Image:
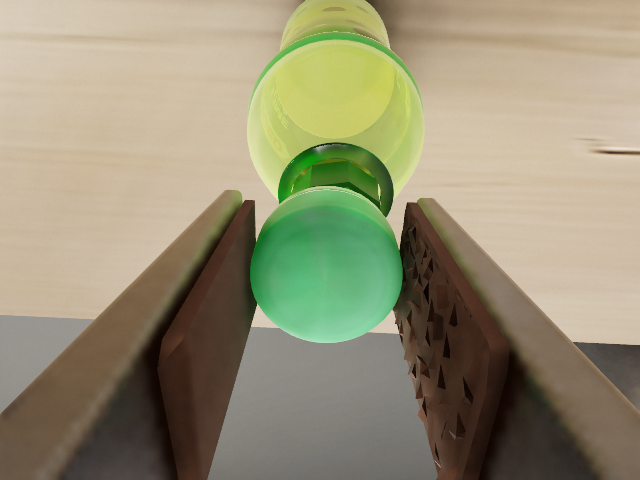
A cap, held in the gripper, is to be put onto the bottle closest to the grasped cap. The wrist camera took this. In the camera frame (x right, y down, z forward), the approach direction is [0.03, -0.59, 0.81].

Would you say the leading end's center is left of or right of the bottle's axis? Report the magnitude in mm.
left, 2.1 mm
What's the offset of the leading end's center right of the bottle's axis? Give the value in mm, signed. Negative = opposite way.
-2.1
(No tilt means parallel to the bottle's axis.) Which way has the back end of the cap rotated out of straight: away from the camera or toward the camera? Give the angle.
Toward the camera, 13.0°
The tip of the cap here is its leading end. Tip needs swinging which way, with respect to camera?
Toward the camera.
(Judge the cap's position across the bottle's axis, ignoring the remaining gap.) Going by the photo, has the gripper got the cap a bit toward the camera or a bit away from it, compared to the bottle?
A bit toward the camera, 3.4 mm.
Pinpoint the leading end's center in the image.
(326, 249)
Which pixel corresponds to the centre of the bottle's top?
(336, 223)
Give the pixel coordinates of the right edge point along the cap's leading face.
(393, 250)
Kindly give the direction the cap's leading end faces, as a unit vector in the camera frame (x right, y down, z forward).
[0.03, -0.39, 0.92]
